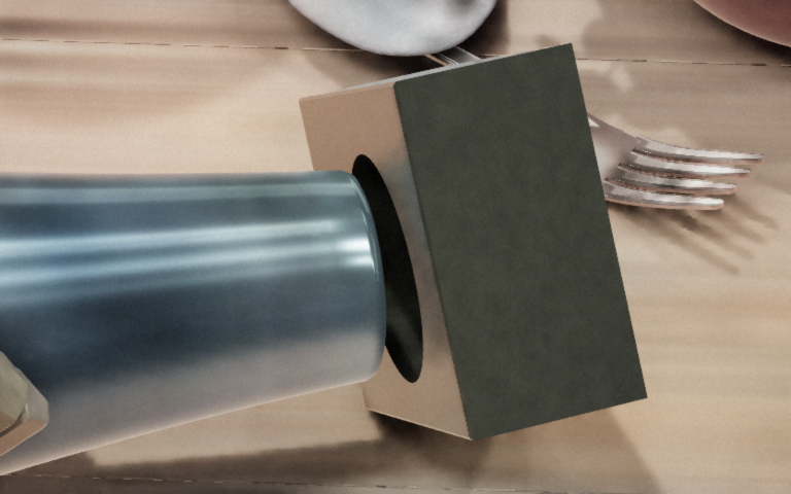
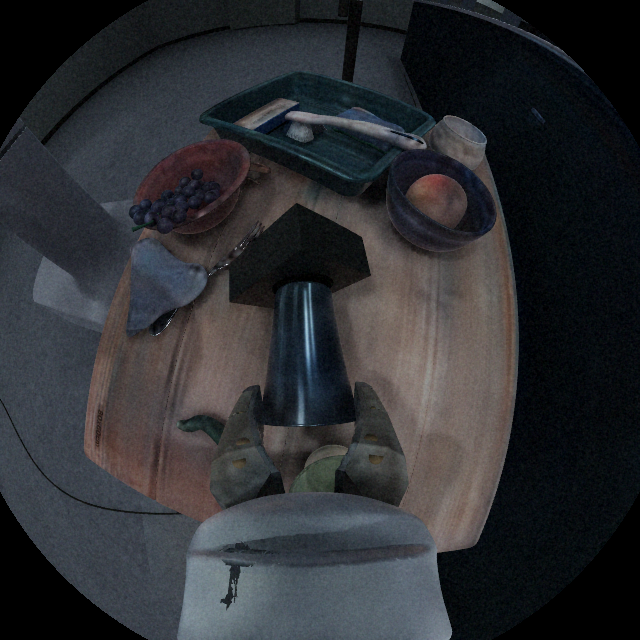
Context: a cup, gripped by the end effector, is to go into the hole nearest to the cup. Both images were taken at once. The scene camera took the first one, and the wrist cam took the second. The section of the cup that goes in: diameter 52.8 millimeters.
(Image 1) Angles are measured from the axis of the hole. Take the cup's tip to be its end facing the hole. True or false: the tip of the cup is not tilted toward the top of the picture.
True
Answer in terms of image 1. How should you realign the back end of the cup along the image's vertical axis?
Tilt it down
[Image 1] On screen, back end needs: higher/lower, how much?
Lower, 6°
